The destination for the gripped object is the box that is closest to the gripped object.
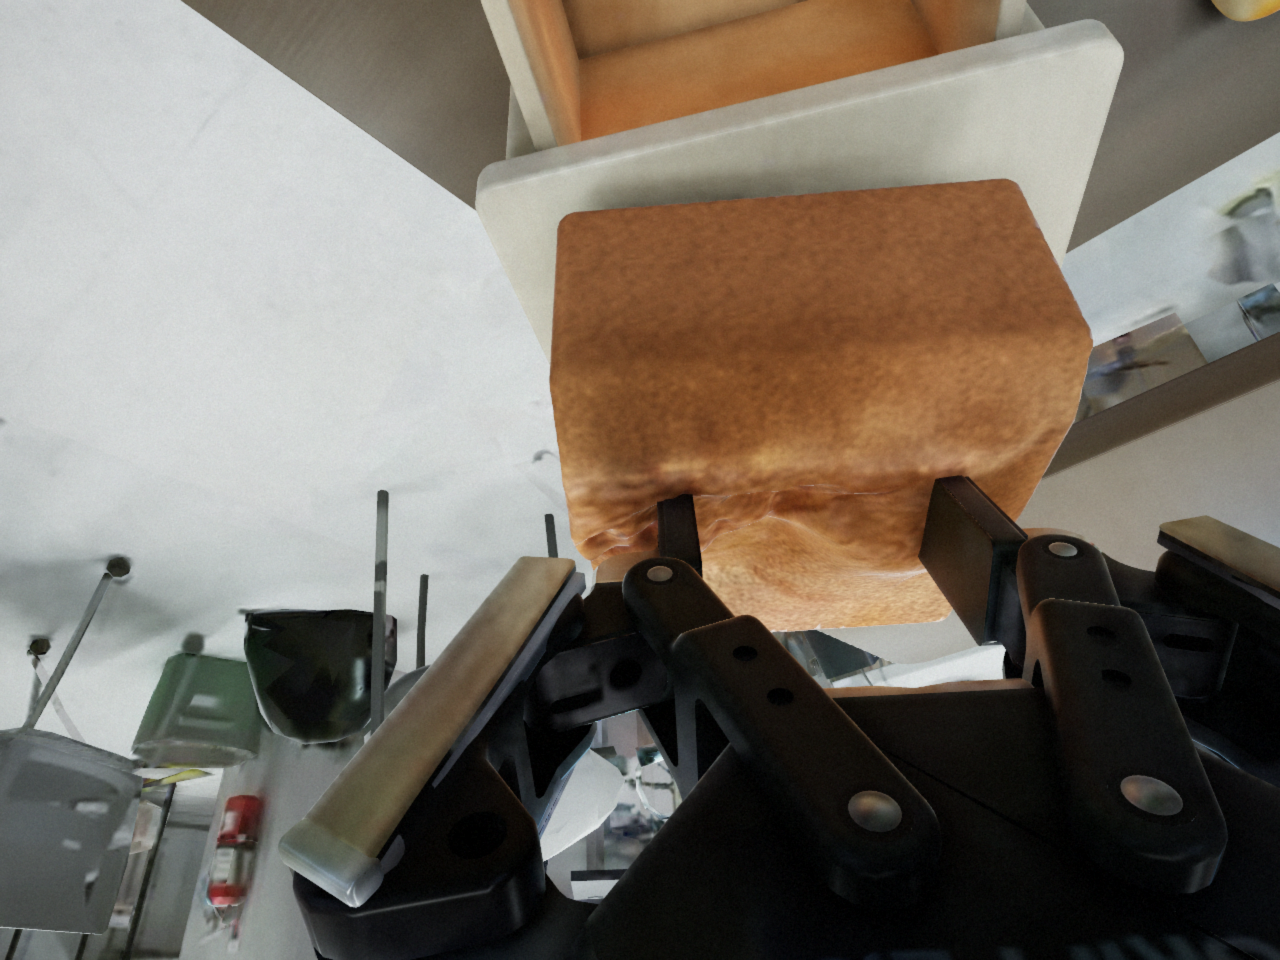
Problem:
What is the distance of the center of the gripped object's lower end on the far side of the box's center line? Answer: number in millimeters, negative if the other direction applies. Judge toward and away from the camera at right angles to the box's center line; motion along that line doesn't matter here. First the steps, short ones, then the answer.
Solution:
Leading end at (765, 359), box at (796, 349)
Gap along the axis ≈ 14.4 mm
Pushed straight on, it lands at (758, 322)
Its miss has a component of 35.4 px towards the camera
Scale that way ≈ 2.32 px/mm
Offset = 35.4 / 2.32 = 15.3 mm
Answer: -15.3

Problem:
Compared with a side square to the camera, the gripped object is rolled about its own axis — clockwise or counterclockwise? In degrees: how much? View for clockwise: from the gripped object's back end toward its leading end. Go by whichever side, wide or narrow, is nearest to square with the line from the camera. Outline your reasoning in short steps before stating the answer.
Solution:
Across its leading end, its midline runs from (587, 371) to (945, 347)
Square to the camera, that would run from (594, 393) to (952, 322)
So it's rolled about 11° clockwise
Answer: 11 deg clockwise

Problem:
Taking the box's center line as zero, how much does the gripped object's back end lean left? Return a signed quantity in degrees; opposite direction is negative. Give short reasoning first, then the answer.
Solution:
Leading end at (765, 359)
50 mm back along its center line: (792, 512)
If it were straight, that would be at (796, 512)
The difference has a component of 3.7 px left
At about 4.21 px/mm, that's 3.7 / 4.21 = 0.9 mm
Its back end leans asin(0.9 / 50) = 1° that way, so its leading end points right
Answer: 1

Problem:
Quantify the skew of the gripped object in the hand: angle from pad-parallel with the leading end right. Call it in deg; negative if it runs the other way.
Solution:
0

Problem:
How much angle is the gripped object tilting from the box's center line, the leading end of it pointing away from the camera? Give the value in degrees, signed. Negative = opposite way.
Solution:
1

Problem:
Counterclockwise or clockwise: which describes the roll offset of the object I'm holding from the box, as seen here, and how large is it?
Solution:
Clockwise, 9°.

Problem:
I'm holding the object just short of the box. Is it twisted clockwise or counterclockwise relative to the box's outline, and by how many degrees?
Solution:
Clockwise, 9 degrees.
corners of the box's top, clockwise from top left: (464, 193), (1138, 33), (1008, 449), (618, 513)
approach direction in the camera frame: [-0.06, -0.83, 0.56]
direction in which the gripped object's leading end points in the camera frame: [-0.04, -0.82, 0.56]
